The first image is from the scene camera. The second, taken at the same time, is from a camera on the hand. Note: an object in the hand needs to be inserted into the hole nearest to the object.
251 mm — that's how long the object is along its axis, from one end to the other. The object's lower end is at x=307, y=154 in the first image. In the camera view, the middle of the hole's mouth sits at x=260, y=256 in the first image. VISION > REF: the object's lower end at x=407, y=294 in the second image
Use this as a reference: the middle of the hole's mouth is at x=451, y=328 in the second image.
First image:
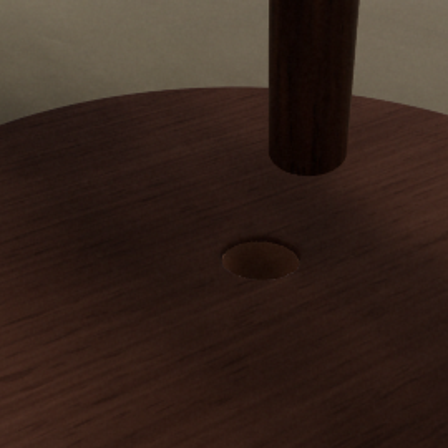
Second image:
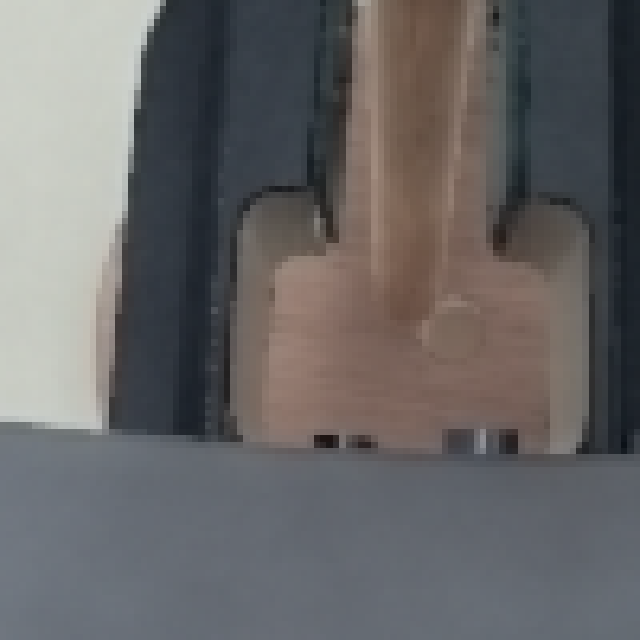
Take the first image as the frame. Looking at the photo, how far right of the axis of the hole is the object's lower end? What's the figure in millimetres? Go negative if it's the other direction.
6
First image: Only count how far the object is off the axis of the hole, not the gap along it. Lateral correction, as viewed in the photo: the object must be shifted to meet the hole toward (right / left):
Left
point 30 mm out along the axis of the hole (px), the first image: x=268, y=76
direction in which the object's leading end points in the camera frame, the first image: [0.02, 0.67, 0.75]
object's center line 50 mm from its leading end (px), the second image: x=412, y=197
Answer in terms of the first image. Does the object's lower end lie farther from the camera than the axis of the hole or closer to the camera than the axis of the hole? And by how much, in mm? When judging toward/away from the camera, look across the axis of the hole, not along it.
farther, 3 mm
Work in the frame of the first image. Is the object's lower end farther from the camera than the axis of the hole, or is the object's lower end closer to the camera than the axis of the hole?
farther
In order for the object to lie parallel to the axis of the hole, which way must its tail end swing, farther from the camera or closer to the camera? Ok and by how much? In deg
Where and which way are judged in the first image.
farther, 10 degrees
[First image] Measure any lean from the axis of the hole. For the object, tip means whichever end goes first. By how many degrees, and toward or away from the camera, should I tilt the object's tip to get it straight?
10 degrees, toward the camera.
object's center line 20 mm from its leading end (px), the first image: x=312, y=31
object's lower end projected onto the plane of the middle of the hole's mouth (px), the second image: x=420, y=312
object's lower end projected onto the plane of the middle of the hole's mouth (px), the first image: x=300, y=250
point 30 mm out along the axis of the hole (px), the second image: x=432, y=296
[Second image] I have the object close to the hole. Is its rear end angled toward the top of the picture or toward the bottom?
Top
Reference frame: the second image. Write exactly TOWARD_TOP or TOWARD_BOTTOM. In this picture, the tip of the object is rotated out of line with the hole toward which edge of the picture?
TOWARD_BOTTOM
